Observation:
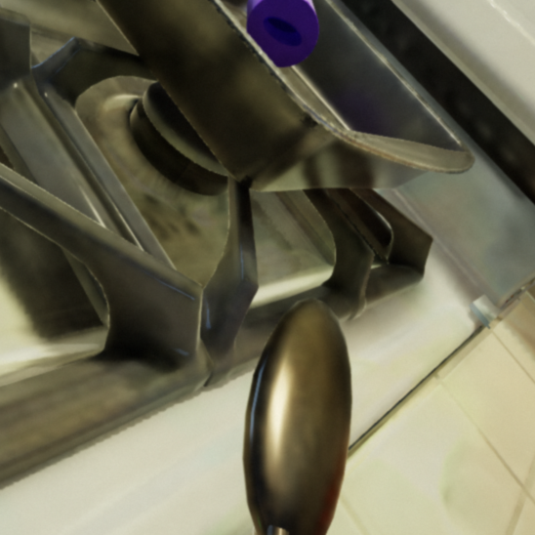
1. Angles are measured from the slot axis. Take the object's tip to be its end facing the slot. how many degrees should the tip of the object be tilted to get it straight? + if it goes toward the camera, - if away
+2°
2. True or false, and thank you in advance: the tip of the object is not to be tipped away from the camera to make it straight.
True
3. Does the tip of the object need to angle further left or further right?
Further left
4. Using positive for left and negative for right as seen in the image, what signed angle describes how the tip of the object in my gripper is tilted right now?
-13°
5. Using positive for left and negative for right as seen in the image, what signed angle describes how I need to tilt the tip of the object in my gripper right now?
13°
